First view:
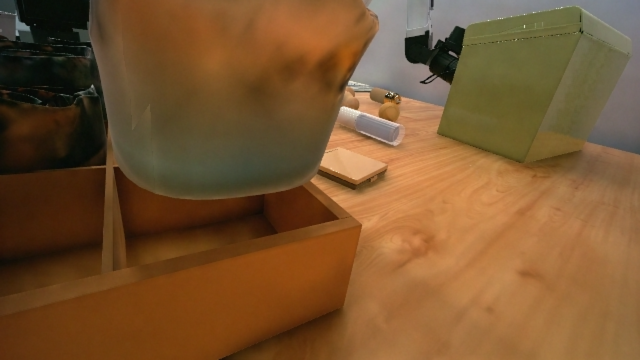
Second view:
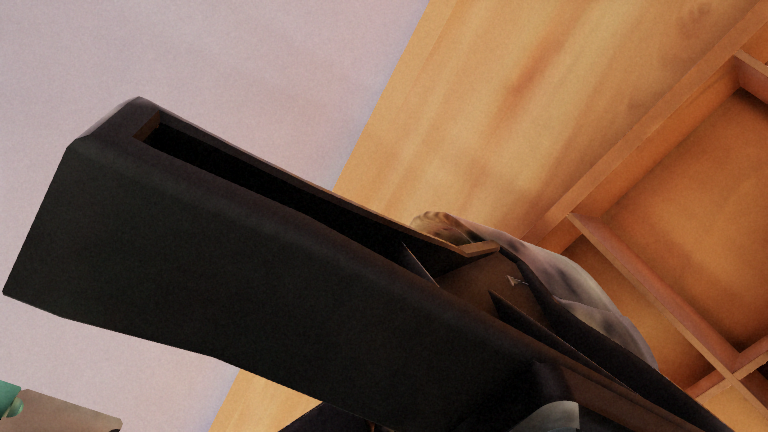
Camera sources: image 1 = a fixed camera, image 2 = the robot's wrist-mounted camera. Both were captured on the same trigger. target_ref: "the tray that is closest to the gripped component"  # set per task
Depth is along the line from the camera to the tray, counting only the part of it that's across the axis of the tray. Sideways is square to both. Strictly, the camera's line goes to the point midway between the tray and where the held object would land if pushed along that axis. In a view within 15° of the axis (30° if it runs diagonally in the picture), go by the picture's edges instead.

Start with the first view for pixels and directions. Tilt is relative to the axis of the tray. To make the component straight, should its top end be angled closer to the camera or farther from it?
It should be angled farther from the camera.
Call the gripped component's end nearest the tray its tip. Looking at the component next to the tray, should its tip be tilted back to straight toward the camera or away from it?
Its tip should be tilted back toward the camera.
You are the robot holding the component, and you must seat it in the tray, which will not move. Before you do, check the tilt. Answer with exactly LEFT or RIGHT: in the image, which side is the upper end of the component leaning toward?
RIGHT
